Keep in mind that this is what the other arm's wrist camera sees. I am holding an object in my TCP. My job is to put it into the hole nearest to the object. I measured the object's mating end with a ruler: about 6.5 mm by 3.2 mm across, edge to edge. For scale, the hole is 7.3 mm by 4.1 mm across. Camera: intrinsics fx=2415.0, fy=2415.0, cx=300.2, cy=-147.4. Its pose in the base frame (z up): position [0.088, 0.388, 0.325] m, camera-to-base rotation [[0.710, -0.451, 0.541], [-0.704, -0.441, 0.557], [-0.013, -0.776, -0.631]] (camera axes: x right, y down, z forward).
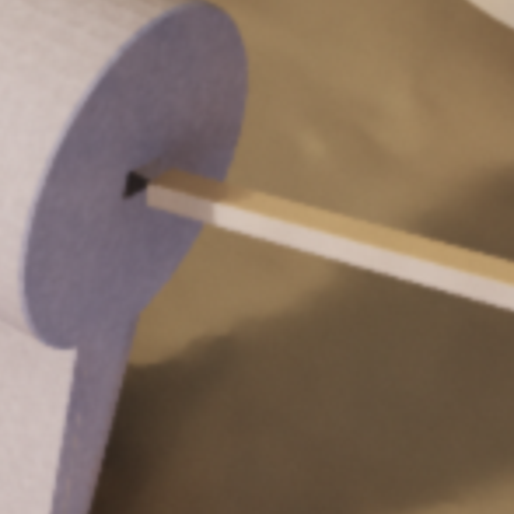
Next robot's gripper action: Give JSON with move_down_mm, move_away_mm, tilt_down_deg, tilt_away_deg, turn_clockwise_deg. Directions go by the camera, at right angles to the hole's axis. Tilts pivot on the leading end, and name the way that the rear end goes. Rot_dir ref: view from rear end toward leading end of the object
{"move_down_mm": 0.1, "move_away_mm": 0.6, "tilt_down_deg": 10, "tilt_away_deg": 5, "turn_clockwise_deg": 2}
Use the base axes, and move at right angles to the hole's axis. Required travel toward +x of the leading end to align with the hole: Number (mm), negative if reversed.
0.3
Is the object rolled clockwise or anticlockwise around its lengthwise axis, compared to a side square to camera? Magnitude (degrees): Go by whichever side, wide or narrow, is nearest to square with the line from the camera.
Can't tell exactly from this view: probably between 23 degrees anticlockwise and 55 degrees anticlockwise. I'd look again from closer, or from another side.
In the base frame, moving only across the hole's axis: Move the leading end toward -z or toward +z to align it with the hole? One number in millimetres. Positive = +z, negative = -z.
-0.5
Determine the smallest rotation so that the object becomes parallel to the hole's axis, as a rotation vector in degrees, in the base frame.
[9, 2, -5]
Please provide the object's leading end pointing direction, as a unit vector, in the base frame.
[-0.28, 0.94, -0.17]
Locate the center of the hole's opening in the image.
[141, 178]
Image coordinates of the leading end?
[160, 186]
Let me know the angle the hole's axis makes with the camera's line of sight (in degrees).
64
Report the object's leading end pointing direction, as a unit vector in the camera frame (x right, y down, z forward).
[-0.86, -0.16, 0.48]
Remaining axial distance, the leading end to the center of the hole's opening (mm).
3.1 mm
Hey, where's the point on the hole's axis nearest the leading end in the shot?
[161, 188]
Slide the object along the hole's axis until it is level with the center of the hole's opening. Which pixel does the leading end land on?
[140, 176]
